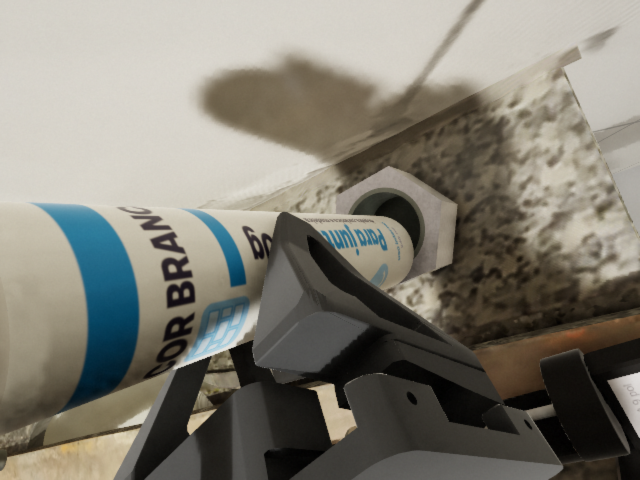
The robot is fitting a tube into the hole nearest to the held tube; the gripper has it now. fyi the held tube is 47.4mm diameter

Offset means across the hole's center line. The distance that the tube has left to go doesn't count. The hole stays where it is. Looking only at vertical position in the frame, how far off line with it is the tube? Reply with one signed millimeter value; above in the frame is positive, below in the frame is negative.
-14.4 mm
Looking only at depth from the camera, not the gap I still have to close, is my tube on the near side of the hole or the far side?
It's on the far side.
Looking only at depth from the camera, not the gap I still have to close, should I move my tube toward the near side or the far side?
Toward the near side.
